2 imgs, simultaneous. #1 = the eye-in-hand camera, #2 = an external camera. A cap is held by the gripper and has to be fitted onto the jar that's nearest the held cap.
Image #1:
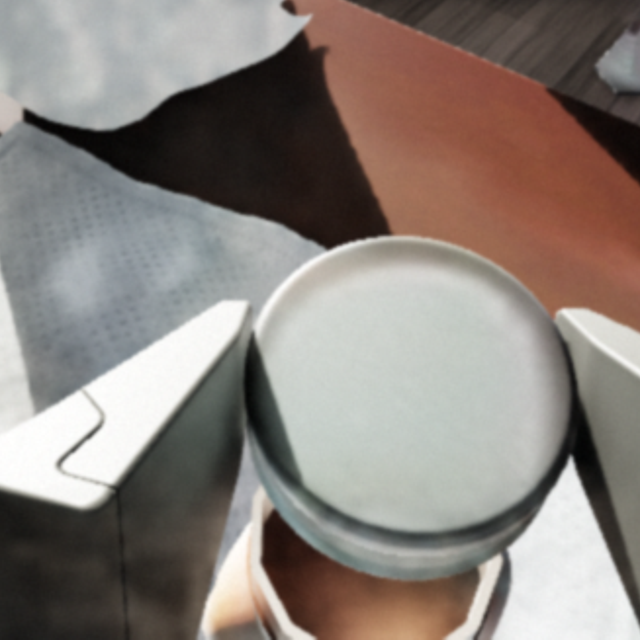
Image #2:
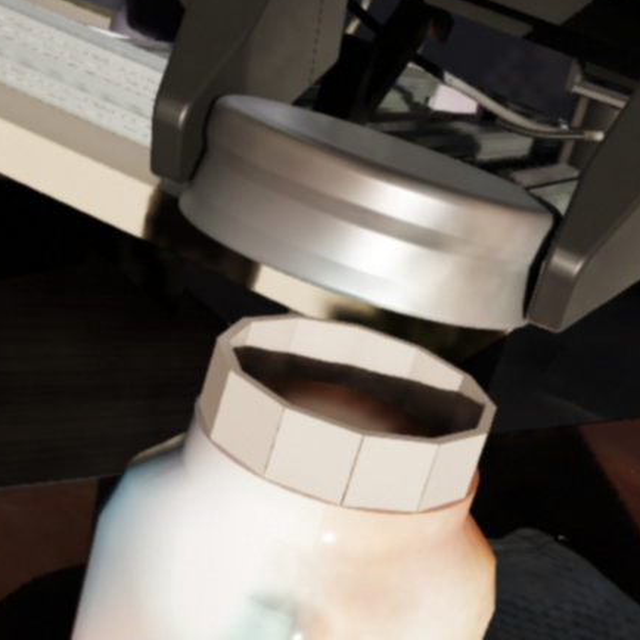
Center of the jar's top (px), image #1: (374, 529)
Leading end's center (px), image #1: (401, 411)
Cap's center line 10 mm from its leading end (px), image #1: (408, 378)
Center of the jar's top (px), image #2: (360, 373)
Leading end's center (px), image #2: (359, 259)
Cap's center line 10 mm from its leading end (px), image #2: (387, 177)
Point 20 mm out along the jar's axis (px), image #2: (408, 226)
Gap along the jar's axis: 16.7 mm
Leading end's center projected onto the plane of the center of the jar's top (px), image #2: (318, 388)
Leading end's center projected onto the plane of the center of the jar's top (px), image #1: (389, 466)
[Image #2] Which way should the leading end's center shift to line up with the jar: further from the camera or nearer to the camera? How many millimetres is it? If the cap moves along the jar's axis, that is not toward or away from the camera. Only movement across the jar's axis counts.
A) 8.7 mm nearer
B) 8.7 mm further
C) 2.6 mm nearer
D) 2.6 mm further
B
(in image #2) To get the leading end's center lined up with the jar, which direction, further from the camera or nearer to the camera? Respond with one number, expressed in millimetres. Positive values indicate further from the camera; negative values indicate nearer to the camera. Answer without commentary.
8.7
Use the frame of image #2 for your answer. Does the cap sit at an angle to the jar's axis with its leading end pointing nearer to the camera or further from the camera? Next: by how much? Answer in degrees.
Nearer, 5°
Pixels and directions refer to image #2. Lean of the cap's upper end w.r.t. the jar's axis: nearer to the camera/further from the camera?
Further
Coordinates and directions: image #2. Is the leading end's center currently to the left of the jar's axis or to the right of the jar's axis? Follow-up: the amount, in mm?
Left, 4.3 mm
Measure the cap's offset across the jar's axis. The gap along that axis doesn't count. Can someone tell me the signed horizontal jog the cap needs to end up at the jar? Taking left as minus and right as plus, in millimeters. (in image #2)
+4.3 mm
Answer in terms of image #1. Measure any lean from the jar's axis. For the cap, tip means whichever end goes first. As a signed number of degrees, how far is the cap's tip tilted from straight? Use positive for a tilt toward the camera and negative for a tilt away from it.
-5°
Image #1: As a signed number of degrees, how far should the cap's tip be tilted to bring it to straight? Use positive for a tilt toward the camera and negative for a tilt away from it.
+5°
